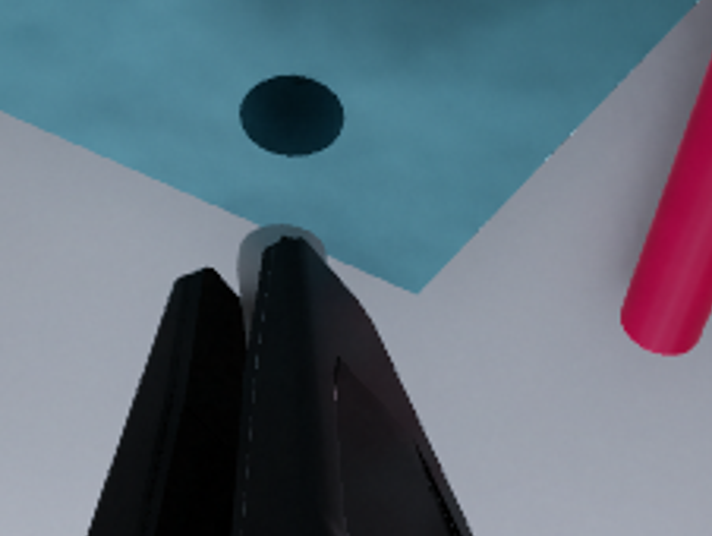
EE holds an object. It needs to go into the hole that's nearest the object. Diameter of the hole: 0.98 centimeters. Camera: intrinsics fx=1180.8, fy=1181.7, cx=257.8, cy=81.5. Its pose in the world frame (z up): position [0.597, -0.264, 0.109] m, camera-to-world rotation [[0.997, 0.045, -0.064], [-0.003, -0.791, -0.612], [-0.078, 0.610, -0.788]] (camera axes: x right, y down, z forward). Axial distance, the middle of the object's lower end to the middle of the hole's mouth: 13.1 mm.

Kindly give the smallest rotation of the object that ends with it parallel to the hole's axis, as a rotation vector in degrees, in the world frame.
[-1, -1, 0]

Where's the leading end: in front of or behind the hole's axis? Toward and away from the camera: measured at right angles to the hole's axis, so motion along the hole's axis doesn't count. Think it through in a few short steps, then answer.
Leading end at (282, 254), hole at (291, 116)
Gap along the axis ≈ 13.1 mm
Pushed straight in, it lands at (290, 156)
Its miss has a component of 39.1 px away from the viewer
Scale that way ≈ 8.01 px/mm
Offset = 39.1 / 8.01 = 4.9 mm
So: behind

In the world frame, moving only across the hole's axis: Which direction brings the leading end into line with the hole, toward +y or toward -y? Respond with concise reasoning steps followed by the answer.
Move to the right ≈ -0.2 mm, along [1.00, -0.05, 0.00]
Move away from the viewer ≈ -4.9 mm, along [-0.05, -1.00, 0.00]
y: -0.2 × -0.05 + -4.9 × -1.0 = 4.9 mm
So: +y
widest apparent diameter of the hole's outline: 105 px
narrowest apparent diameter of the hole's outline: 81 px
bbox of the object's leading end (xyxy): [238, 224, 326, 284]
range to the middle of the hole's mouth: 11.1 cm
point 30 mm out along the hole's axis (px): (269, 374)
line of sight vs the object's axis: 47°
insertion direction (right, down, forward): [0.08, -0.61, 0.79]
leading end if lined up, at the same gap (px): (283, 214)
